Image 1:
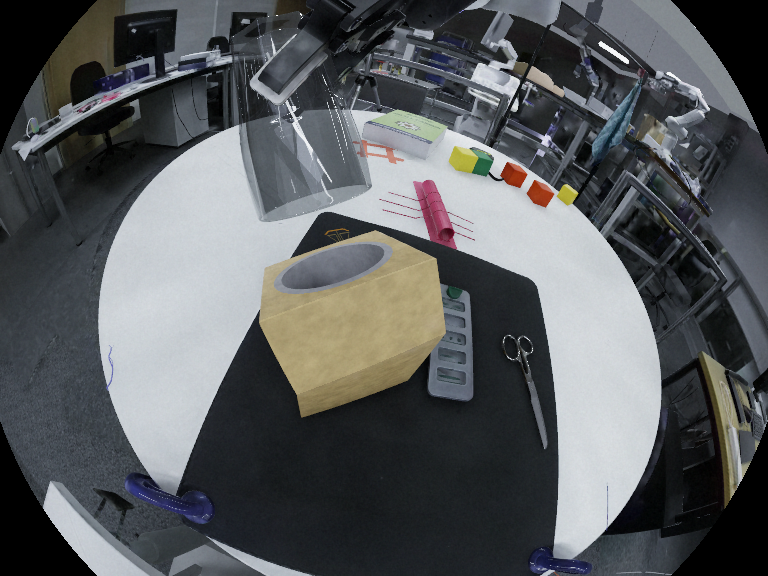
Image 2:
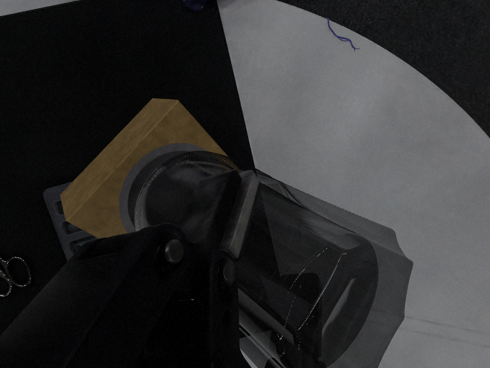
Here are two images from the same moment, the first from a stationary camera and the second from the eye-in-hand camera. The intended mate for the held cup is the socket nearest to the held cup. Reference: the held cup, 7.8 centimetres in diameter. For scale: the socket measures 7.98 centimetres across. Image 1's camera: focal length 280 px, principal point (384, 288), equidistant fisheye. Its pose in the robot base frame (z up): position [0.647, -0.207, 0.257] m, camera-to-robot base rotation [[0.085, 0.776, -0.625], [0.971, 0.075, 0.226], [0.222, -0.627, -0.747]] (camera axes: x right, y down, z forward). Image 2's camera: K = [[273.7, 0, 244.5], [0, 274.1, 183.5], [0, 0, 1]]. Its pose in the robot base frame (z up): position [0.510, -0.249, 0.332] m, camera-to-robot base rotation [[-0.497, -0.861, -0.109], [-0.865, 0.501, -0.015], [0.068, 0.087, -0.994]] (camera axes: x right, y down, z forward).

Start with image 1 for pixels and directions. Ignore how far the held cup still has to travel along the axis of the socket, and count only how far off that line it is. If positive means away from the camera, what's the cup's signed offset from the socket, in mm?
-12.9 mm
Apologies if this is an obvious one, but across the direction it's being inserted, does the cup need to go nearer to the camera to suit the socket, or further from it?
further
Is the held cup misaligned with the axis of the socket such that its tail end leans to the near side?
yes
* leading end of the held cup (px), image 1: (314, 200)
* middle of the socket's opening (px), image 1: (331, 263)
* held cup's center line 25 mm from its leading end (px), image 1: (304, 164)
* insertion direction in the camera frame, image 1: [0.21, 0.88, 0.43]
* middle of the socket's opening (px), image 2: (179, 199)
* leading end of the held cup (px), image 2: (196, 210)
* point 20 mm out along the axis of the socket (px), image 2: (189, 207)
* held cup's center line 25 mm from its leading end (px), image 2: (214, 222)
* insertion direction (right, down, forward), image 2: [-0.59, -0.26, 0.77]
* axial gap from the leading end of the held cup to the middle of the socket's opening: 49.1 mm
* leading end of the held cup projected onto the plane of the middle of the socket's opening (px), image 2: (168, 189)
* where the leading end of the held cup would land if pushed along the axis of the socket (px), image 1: (334, 268)
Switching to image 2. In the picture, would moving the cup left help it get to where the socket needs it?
No
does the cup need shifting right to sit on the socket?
yes
